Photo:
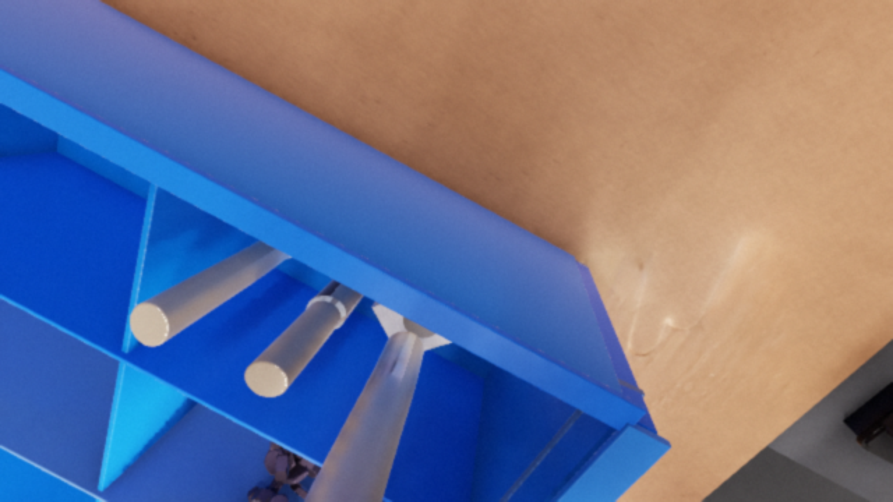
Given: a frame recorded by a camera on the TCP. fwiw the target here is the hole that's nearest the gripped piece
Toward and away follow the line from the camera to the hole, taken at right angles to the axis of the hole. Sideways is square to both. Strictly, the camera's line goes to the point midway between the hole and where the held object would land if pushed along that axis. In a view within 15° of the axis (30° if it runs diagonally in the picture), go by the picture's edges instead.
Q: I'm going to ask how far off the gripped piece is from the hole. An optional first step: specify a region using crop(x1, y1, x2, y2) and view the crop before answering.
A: crop(330, 280, 530, 480)
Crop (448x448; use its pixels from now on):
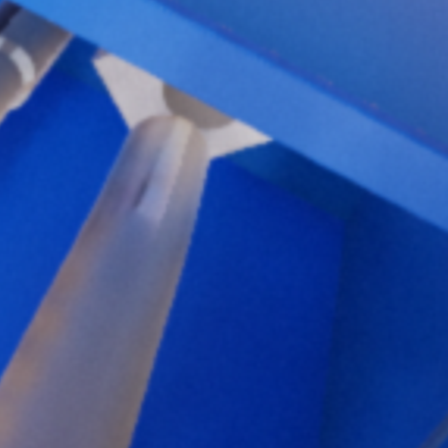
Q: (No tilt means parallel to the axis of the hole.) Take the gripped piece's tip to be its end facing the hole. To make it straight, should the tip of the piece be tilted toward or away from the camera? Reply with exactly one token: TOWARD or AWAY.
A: TOWARD
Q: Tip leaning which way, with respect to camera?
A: Away from the camera.
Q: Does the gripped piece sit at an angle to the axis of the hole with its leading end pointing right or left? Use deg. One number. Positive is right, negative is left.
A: -1
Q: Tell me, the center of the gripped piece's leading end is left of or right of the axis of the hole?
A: Left
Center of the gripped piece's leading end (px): (168, 149)
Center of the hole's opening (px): (203, 95)
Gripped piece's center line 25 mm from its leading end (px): (146, 202)
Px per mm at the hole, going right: 4.1
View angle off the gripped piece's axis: 26°
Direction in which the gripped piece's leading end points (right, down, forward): [0.06, -0.18, 0.98]
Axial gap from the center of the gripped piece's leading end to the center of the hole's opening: 24 mm
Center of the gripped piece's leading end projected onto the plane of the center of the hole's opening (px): (193, 94)
